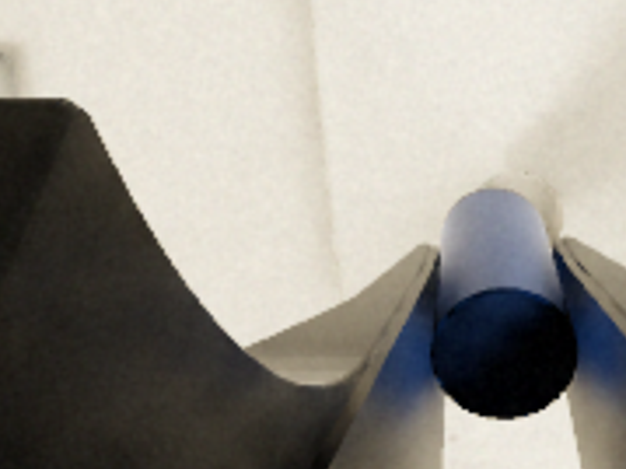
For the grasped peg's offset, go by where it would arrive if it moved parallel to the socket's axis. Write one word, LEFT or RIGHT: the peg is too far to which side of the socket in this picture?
LEFT
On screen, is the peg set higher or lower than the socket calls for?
higher
